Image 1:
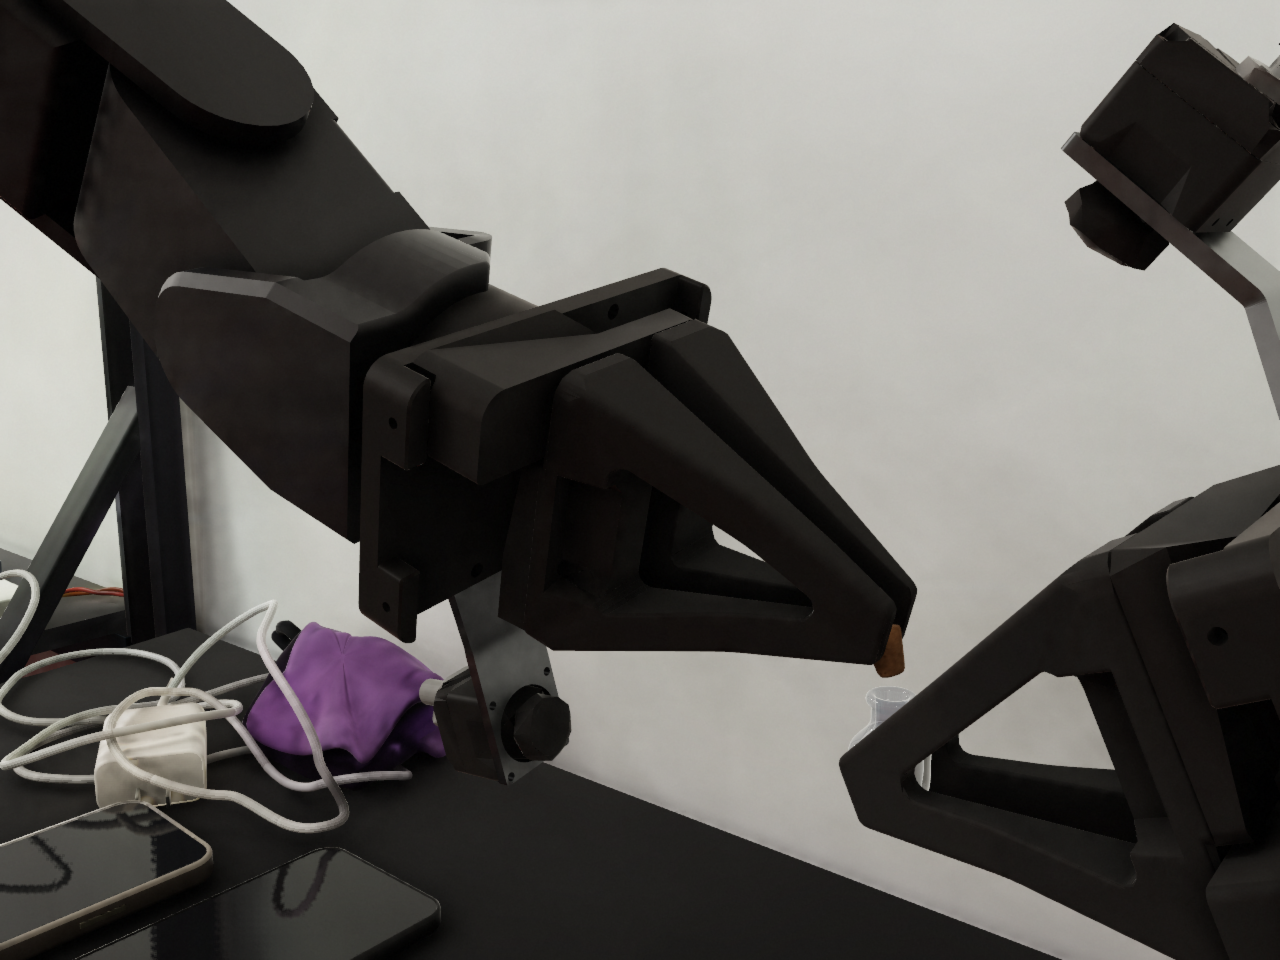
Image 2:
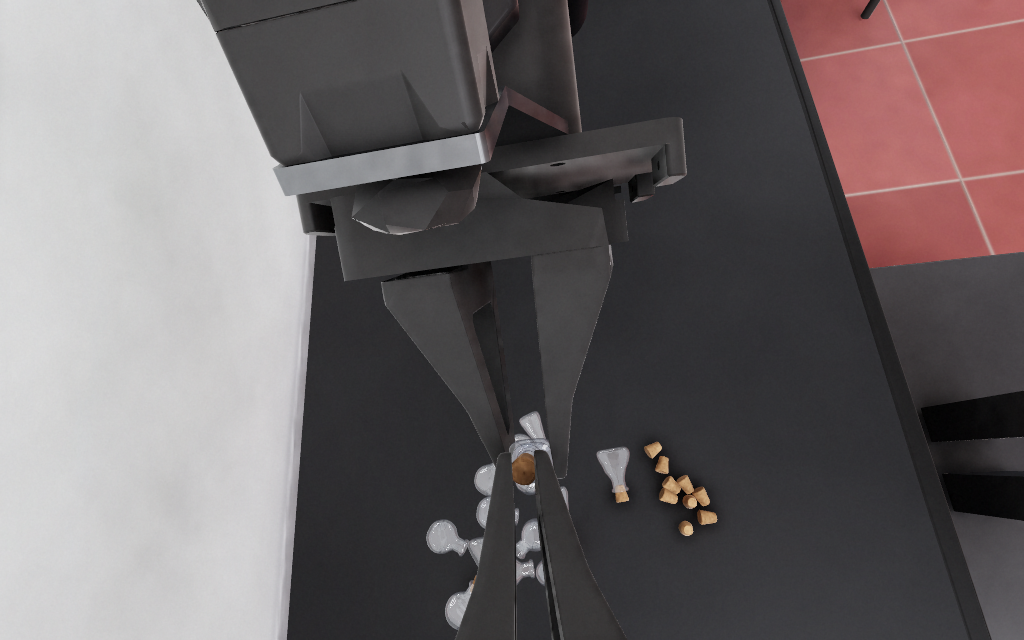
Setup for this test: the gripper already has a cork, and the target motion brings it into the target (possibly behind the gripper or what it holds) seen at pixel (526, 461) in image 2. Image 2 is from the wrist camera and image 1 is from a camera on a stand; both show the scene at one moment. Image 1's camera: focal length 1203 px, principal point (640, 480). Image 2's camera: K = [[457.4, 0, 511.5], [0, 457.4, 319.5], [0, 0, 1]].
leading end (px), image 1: (892, 675)
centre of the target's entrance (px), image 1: (891, 694)
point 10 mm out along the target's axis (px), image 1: (894, 647)
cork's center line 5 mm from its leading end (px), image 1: (886, 651)
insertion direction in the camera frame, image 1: [-0.01, 0.98, 0.21]
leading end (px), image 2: (526, 460)
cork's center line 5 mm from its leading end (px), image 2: (524, 467)
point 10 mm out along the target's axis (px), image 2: (522, 461)
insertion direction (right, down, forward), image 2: [0.17, 0.29, 0.94]
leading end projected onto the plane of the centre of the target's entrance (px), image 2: (528, 460)
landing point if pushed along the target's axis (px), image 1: (891, 695)
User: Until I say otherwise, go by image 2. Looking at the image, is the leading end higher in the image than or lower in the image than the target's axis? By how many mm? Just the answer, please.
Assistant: higher, 0.3 mm
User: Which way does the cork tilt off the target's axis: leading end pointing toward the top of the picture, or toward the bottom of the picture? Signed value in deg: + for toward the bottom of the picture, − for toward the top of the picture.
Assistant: -21
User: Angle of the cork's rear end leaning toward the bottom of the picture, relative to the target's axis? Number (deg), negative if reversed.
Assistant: +21
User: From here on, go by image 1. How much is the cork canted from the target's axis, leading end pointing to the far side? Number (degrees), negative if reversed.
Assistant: -10
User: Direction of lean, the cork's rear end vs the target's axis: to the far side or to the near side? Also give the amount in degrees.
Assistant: far side, 10°
